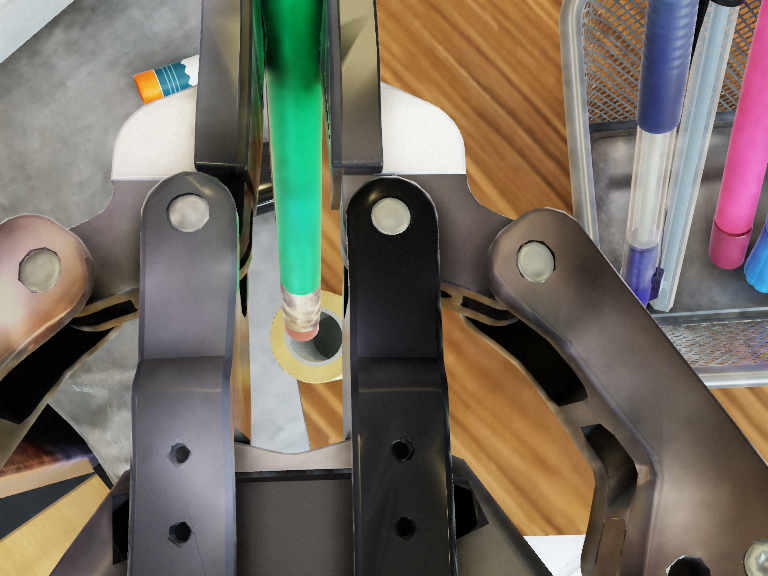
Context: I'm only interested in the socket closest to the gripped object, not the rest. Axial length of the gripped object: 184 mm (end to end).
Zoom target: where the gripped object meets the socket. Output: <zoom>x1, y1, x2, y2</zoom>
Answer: <zoom>270, 260, 390, 380</zoom>
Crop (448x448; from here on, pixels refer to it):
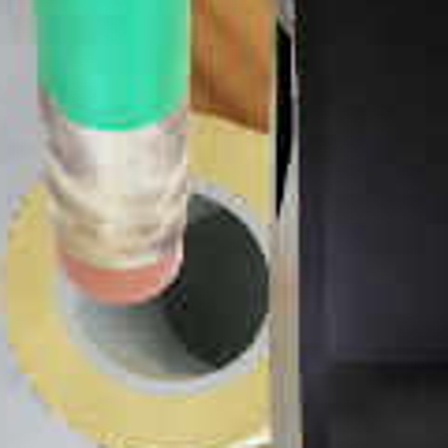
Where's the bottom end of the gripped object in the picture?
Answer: (118, 255)
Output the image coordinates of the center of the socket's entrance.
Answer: (169, 285)
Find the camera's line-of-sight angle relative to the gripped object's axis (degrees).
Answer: 27°
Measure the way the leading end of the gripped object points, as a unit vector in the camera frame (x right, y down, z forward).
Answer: [-0.06, 0.50, 0.87]
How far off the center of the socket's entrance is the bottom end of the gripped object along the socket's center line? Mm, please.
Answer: Can't tell exactly from nearly end-on: probably 14 to 40 mm. A look from the side would settle it.
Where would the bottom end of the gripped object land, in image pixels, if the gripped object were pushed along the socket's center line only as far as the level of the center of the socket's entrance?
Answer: (179, 262)
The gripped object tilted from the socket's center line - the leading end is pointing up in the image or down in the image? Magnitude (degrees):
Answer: down, 26°
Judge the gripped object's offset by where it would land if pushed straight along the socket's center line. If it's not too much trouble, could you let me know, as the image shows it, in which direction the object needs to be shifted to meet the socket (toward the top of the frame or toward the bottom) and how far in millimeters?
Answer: Toward the bottom of the frame, 1.7 mm
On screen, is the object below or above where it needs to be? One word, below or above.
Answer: above
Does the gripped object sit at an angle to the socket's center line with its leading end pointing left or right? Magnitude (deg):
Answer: left, 9°
